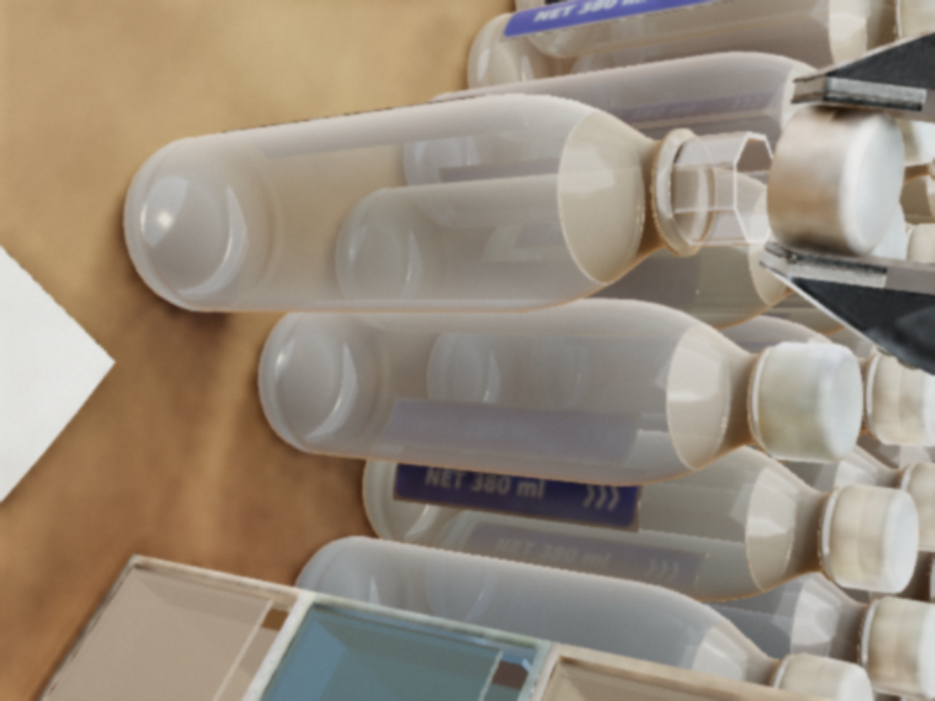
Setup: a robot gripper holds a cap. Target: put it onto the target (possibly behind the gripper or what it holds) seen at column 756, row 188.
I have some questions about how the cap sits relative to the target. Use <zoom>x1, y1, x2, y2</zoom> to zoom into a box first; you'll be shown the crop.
<zoom>685, 50, 935, 300</zoom>
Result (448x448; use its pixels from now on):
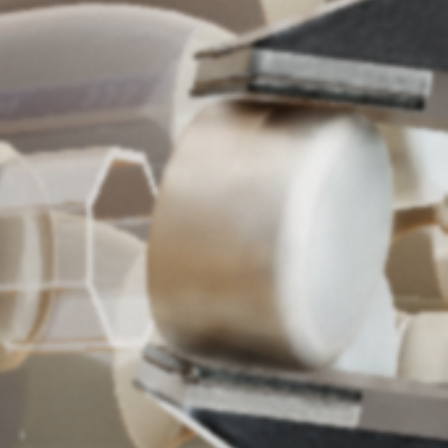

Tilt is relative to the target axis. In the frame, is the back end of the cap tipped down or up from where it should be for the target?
down

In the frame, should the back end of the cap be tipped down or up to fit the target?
up

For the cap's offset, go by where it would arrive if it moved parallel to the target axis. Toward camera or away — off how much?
3.3 mm away from the camera.

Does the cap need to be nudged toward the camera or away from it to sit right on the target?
Toward it

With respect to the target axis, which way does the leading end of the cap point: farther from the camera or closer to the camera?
farther
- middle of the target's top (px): [128, 249]
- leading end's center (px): [205, 228]
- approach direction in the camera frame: [-0.80, -0.02, 0.60]
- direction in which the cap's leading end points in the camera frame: [-0.75, -0.22, 0.62]
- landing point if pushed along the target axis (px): [138, 233]
